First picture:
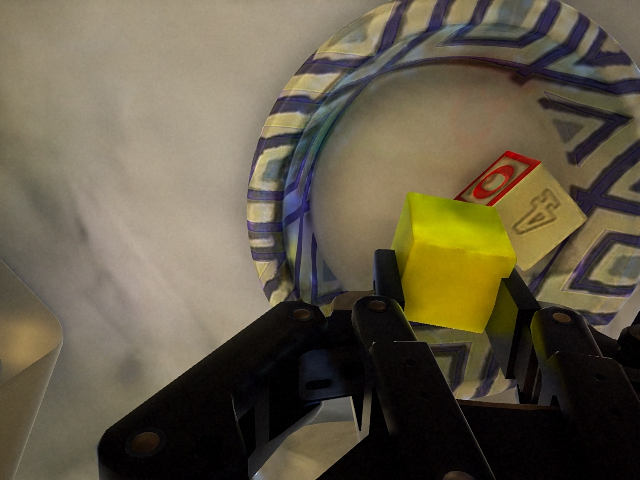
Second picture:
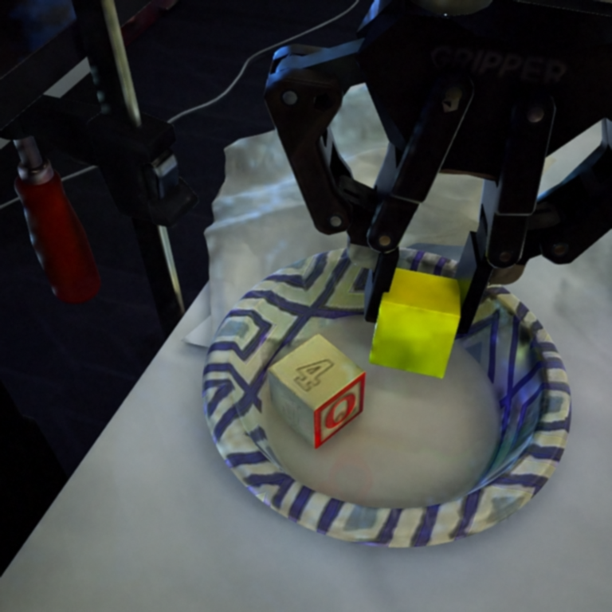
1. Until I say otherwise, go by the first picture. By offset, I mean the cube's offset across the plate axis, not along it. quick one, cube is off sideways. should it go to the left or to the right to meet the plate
to the right

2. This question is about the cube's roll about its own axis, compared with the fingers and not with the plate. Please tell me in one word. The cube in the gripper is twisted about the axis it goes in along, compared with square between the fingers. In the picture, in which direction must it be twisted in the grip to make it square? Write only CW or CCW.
CCW

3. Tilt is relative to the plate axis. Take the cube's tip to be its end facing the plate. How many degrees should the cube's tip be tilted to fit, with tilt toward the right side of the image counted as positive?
-7°

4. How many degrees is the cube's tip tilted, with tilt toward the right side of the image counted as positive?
7°

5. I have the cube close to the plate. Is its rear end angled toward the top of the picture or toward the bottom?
Bottom

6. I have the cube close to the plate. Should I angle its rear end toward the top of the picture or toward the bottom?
Top

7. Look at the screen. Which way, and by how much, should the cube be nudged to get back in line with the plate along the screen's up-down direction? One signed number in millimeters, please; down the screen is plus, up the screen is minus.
-3 mm

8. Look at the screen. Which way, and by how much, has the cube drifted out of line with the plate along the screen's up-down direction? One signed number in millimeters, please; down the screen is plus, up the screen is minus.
+3 mm
